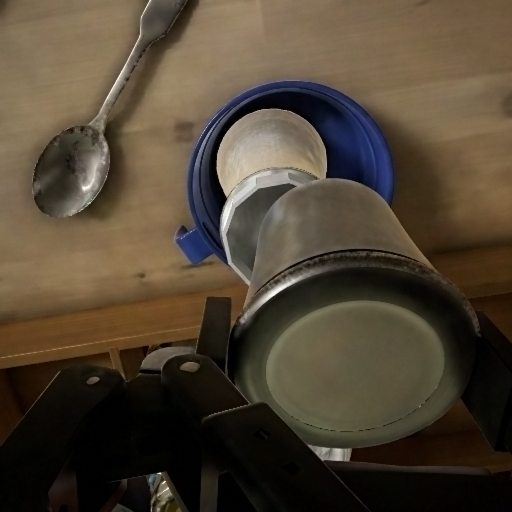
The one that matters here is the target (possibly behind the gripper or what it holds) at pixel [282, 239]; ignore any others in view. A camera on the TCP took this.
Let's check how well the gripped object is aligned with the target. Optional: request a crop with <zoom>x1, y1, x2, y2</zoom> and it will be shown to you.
<zoom>160, 120, 470, 430</zoom>
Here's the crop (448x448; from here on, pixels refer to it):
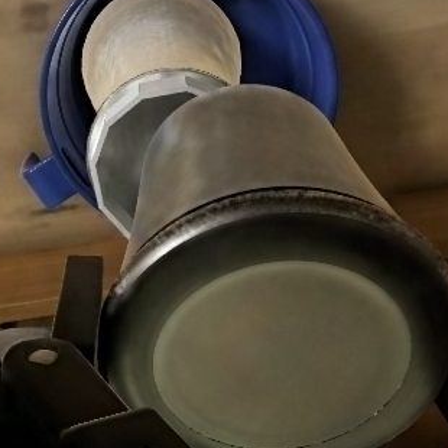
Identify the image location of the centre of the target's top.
(177,172)
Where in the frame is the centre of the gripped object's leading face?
(242,175)
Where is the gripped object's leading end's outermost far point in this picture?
(261,253)
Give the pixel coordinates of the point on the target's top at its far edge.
(199,250)
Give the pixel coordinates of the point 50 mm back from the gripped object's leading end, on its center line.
(270,313)
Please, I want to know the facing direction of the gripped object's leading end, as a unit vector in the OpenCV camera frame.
[0.00, -0.54, 0.84]
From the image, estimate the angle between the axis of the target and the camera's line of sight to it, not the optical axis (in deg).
19 deg
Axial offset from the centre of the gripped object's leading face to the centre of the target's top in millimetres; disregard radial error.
9 mm
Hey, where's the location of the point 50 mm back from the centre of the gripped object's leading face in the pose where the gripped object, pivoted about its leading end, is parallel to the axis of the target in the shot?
(275,263)
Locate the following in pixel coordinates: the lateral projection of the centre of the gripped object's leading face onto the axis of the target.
(179,184)
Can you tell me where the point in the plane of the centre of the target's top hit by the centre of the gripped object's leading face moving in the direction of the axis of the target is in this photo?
(237,164)
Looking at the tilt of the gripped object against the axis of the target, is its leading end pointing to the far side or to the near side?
Near side
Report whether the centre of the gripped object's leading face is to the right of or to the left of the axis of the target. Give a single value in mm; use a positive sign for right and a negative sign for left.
15
